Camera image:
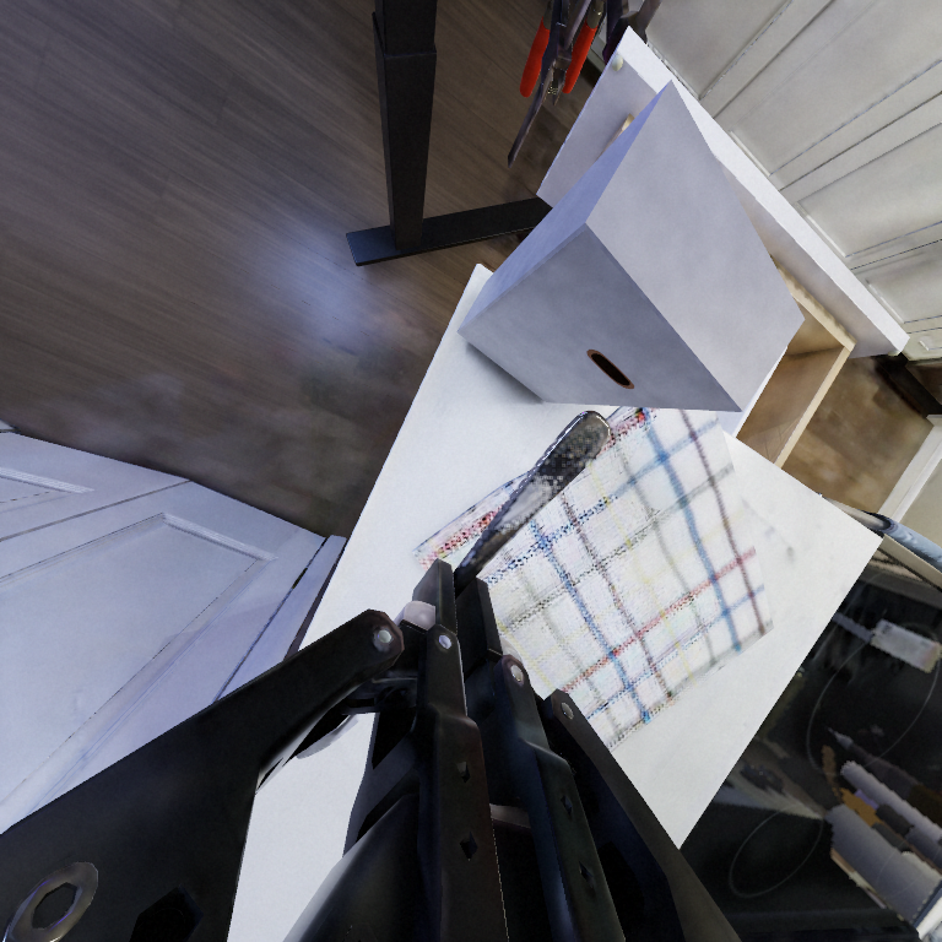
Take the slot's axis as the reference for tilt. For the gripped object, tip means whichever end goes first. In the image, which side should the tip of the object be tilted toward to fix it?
Left
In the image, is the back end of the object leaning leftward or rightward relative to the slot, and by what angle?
Leftward, 10°
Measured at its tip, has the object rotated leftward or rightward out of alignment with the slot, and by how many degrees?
Rightward, 10°
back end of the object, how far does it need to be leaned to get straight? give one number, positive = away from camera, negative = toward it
-4°
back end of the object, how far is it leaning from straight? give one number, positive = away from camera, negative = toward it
+4°
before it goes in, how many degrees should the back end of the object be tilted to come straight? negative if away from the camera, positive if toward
+4°
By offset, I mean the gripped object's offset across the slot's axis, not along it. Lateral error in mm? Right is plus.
7.3 mm
